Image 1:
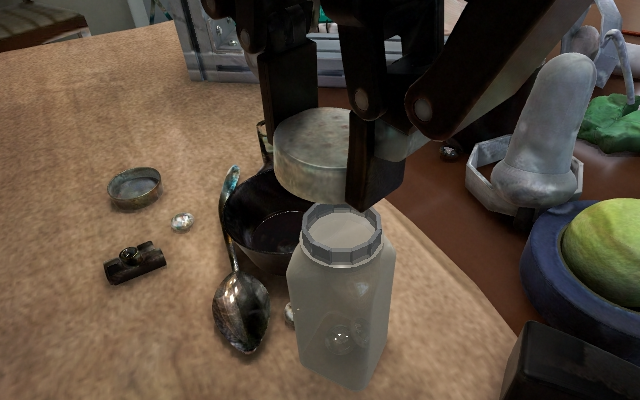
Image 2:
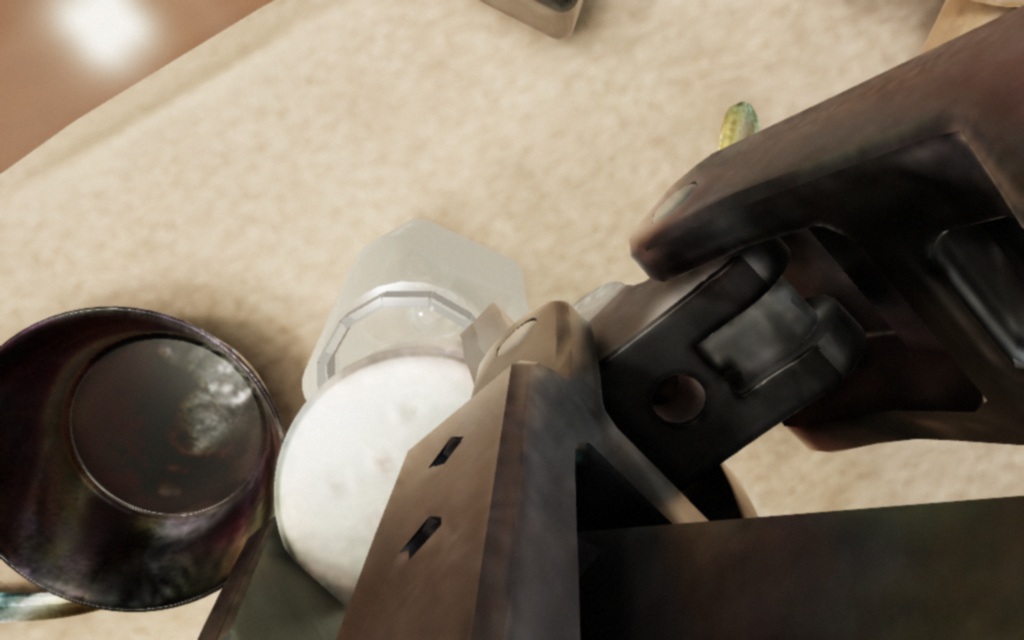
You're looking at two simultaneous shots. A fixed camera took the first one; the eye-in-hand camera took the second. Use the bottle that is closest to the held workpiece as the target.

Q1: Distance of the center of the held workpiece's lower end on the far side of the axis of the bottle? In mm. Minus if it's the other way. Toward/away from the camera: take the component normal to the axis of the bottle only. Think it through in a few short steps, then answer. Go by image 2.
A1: Image 2: leading end at (427, 466), bottle at (406, 385)
Image 1: leading end at (328, 170), bottle at (341, 222)
Let g be the gap along the axis, d the offset away from image 2's camera, and s the offset to the right in image 2
s ≈ 7.1 mm
In image 2 it looks 10.8 mm out along the axis: 0.27 g + 0.96 d - 0.08 s = 10.8
In image 1 it looks 19.5 mm out along the axis: 0.72 g + 0.19 d - 0.66 s = 19.5
Solving: g = 32.9 mm, d = 2.6 mm
So: 2.6

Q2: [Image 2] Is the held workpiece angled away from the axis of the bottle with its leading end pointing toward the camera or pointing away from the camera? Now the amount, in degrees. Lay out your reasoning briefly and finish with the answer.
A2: If it were straight, the held workpiece would be seen about 21° from end-on
It's seen about 15° from end-on
Its tail end leans 21 - 15 = 6° toward the camera, so its leading end points away from the camera
So: away, 6 deg
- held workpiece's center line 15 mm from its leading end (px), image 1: (331, 136)
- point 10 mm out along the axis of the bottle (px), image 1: (341, 204)
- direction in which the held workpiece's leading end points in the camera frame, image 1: [-0.05, 0.75, 0.66]
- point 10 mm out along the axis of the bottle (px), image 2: (401, 399)
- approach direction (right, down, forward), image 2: [-0.03, -0.18, 0.98]
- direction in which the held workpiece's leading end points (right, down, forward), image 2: [-0.04, -0.08, 1.00]
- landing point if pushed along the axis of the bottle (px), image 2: (438, 406)
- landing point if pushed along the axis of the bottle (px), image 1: (331, 231)
